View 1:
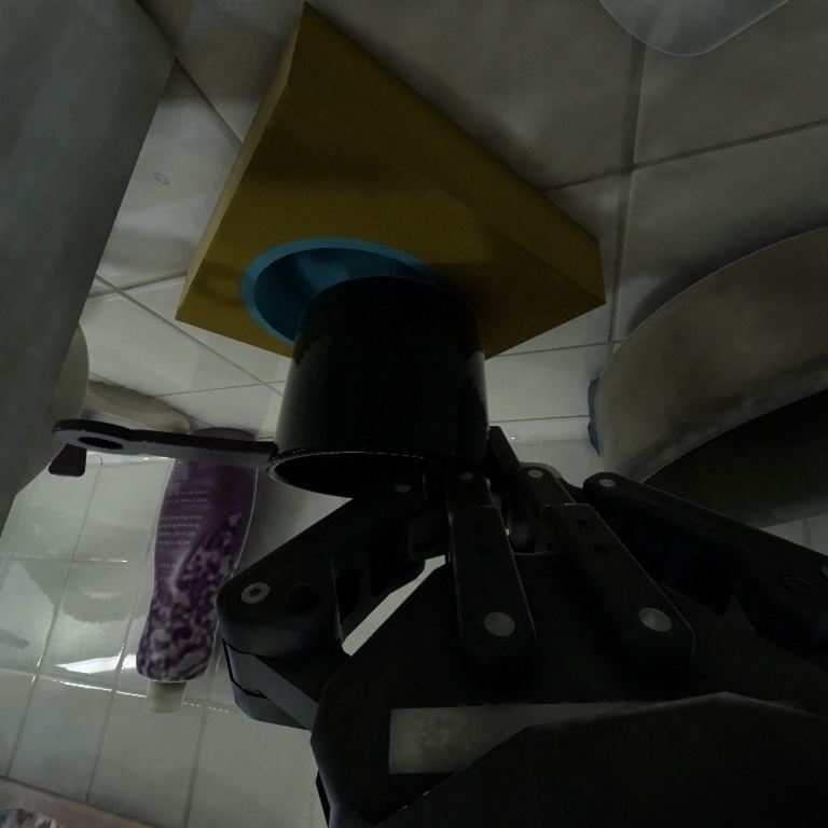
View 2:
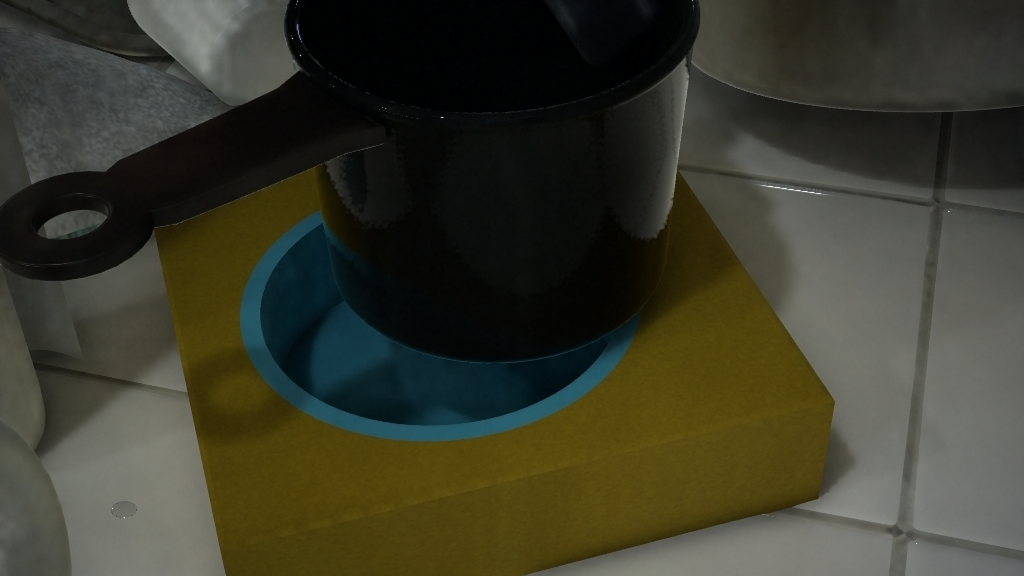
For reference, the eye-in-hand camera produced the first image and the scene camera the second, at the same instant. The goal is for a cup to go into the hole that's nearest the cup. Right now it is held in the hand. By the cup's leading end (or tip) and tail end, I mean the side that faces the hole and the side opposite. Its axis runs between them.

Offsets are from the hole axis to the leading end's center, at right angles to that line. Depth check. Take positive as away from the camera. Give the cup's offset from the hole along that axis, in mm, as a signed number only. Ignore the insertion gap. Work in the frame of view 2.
+8

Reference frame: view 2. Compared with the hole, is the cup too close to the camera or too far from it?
Too far

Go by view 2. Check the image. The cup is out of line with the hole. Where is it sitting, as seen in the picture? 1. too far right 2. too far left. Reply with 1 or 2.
1
